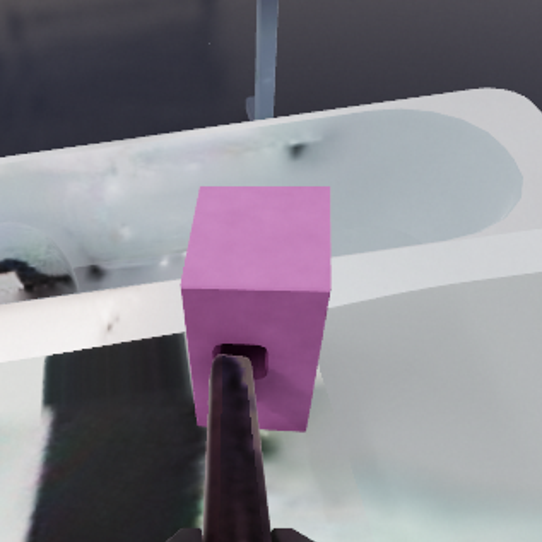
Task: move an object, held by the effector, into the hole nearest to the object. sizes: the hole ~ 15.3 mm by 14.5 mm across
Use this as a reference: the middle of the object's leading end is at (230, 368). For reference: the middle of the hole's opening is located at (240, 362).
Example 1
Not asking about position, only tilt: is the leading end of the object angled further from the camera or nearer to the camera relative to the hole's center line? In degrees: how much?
further, 11°

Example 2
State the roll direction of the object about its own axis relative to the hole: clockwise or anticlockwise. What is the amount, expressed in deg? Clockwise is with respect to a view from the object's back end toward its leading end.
clockwise, 9°

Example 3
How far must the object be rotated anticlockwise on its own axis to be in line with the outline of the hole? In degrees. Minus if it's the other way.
9
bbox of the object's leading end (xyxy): [209, 351, 251, 384]
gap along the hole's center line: 2.1 mm
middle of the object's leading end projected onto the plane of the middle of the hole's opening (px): (230, 362)
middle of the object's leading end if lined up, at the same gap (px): (239, 368)
